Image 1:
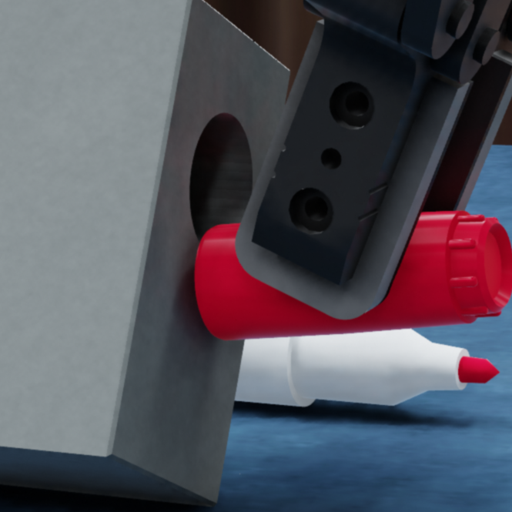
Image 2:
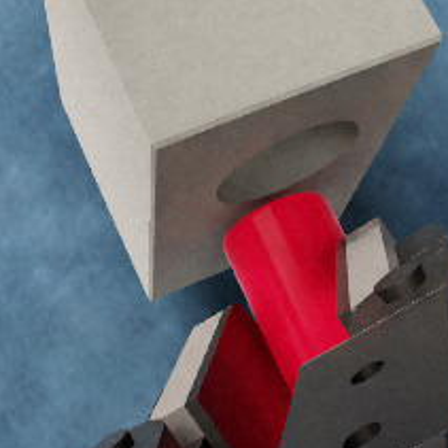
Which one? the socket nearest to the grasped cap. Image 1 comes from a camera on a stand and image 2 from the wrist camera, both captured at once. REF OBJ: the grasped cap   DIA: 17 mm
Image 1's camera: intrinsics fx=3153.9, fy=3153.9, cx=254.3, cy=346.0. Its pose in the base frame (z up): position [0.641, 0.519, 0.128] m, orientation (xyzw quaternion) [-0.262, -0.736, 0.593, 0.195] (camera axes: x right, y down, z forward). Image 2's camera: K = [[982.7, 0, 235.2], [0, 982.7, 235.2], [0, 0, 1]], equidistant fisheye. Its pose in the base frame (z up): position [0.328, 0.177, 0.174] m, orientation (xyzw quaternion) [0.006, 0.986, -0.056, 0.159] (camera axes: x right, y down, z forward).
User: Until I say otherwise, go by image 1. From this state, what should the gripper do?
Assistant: Tilt the grasped cap's rear end 7° down in the image, pivoting on its leading end. Shift the grasped cap 14.4 mm up in the image and 5.1 mm farther from the camera. Then push it straight in.
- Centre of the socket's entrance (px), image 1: (221, 185)
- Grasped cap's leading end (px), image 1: (219, 282)
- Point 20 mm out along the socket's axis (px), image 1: (345, 192)
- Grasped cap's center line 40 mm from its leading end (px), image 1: (474, 266)
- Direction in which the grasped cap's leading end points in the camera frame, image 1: [-0.91, 0.05, 0.42]
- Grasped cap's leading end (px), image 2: (274, 223)
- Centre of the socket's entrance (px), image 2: (288, 163)
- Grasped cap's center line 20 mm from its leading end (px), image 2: (333, 342)
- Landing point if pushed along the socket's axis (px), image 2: (265, 205)
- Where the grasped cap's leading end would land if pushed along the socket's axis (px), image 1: (200, 281)
